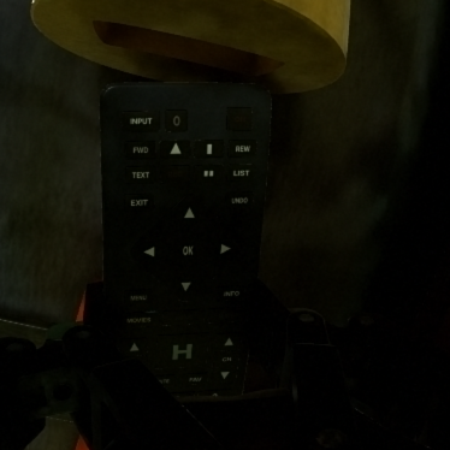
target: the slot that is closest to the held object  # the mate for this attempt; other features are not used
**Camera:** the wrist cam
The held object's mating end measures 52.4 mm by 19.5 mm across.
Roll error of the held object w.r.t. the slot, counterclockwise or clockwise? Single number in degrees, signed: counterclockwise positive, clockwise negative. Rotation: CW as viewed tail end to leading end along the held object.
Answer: -2
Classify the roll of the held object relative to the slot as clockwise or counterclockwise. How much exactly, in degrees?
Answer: 2° clockwise
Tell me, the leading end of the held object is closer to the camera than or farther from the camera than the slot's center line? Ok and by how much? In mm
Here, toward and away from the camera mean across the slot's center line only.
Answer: 9.2 mm farther
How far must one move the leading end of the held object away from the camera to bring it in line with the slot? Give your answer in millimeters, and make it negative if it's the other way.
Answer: -9.2
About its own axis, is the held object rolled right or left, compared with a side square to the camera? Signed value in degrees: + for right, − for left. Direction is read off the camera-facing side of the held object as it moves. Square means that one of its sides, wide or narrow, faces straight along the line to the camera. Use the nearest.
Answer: 10
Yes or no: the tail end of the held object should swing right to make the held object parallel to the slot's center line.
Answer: no
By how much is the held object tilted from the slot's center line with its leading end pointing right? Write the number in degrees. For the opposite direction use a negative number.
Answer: -10
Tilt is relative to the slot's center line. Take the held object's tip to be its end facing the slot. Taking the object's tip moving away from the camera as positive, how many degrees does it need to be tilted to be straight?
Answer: 13°
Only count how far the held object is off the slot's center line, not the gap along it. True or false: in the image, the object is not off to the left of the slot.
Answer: True
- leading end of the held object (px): (183, 81)
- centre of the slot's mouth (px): (186, 49)
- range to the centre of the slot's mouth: 13.7 cm
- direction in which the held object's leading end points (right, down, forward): [-0.02, -0.96, -0.28]
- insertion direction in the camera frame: [0.18, -0.98, -0.08]
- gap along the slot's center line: 7.5 mm
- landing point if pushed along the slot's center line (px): (187, 58)
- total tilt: 16°
